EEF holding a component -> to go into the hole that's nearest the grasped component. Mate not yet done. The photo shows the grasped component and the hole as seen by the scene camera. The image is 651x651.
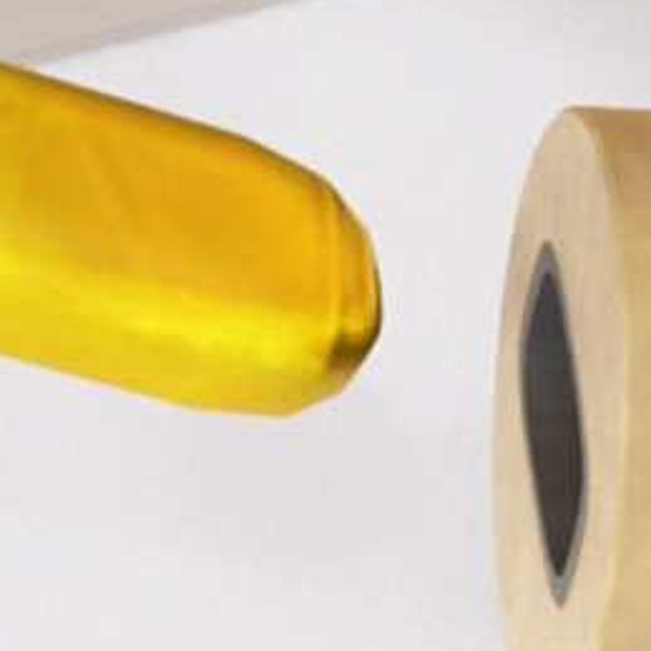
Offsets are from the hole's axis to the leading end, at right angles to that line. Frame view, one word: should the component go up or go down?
down
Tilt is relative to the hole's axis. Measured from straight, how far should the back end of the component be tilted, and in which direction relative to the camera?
8°, away from the camera
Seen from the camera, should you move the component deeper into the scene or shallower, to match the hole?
Deeper
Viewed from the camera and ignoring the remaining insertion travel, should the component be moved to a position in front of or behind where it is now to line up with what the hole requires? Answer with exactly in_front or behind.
behind
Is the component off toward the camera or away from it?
toward
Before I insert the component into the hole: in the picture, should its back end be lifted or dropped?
Dropped
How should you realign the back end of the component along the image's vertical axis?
Tilt it down
